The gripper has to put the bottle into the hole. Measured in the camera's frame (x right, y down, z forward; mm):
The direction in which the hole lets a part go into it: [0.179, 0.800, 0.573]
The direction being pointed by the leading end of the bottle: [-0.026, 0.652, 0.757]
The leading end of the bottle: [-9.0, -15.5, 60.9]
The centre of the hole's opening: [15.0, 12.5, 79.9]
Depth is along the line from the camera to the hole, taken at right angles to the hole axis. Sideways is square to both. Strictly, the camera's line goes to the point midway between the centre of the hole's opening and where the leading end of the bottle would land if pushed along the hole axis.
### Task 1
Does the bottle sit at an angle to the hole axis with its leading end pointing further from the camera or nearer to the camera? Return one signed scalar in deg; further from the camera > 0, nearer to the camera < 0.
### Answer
15
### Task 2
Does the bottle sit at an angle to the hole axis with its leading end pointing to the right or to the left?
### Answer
Left
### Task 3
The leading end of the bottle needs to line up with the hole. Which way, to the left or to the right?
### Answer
Right
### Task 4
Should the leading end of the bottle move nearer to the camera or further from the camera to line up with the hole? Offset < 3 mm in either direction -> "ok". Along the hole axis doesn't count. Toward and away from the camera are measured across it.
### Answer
ok
